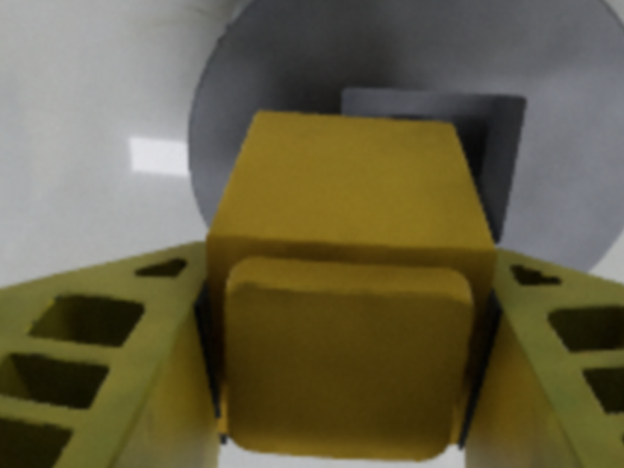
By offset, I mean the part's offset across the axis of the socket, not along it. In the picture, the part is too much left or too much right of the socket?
Too much left

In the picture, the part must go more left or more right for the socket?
More right

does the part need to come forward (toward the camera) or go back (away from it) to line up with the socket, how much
back, 4.1 mm

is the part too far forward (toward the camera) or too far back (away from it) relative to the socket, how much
too far forward, 4.1 mm

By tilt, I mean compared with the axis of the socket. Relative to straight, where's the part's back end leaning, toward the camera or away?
It's leaning toward the camera.
